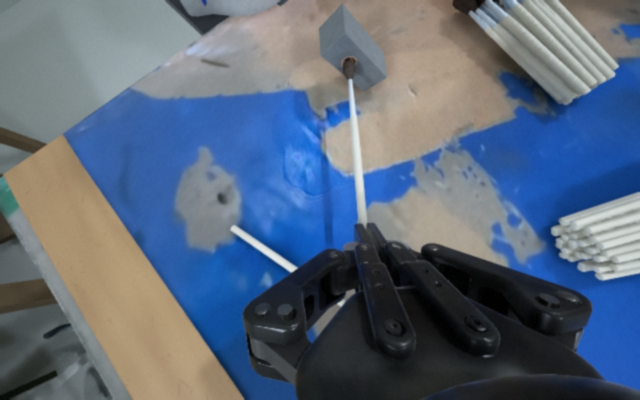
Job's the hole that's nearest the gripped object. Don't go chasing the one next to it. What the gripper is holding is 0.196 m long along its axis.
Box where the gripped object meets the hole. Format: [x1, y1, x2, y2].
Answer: [290, 20, 390, 120]
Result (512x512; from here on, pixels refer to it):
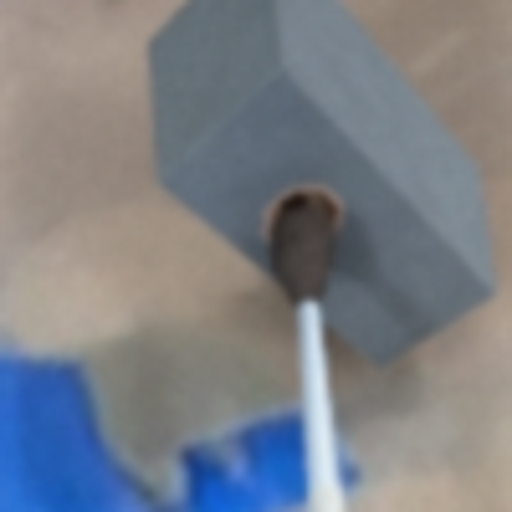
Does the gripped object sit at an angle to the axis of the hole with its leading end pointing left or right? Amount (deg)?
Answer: right, 0.3°
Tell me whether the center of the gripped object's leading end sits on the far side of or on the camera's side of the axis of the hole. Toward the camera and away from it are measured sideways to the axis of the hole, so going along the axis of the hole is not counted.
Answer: camera's side
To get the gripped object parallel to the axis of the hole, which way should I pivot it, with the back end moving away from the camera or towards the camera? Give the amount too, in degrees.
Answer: towards, 0.1°
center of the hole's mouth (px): [302, 220]
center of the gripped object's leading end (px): [299, 216]
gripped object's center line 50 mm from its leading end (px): [320, 454]
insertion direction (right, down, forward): [-0.05, -0.98, 0.22]
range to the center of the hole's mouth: 24.5 cm
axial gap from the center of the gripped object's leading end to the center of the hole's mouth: 2 mm
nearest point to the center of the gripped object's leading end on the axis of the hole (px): [303, 231]
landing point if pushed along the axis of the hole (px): [298, 205]
